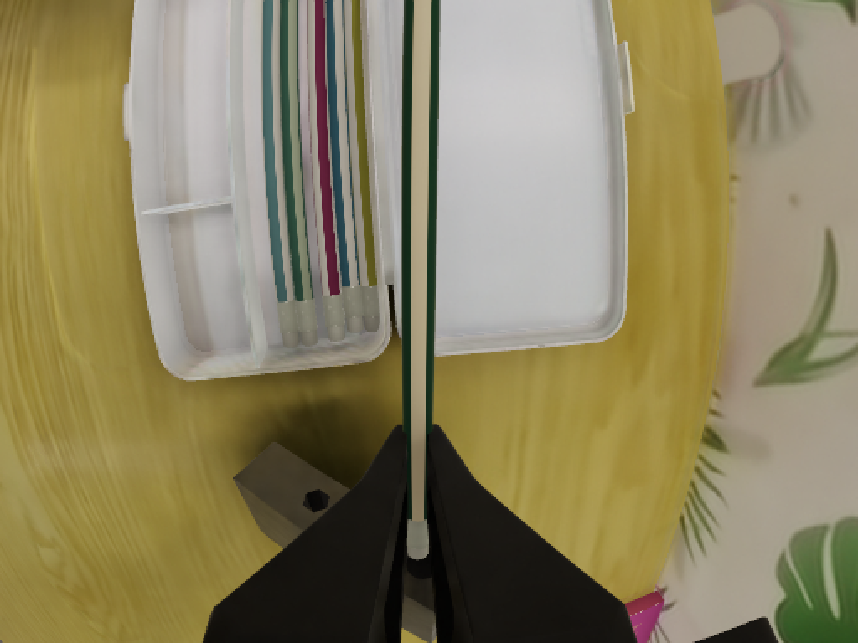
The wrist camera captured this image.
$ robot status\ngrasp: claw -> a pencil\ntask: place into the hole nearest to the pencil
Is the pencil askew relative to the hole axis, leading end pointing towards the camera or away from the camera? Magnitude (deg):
14° towards
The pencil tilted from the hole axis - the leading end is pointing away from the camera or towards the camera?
towards
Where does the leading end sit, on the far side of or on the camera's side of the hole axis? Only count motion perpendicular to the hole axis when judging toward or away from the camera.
far side
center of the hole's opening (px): (422, 564)
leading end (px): (417, 552)
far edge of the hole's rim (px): (422, 550)
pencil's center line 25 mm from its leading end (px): (417, 496)
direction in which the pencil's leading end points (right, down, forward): [-0.01, 0.94, 0.34]
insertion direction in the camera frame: [-0.02, 0.83, 0.56]
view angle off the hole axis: 24°
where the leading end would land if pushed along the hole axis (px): (417, 557)
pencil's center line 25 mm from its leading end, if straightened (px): (417, 512)
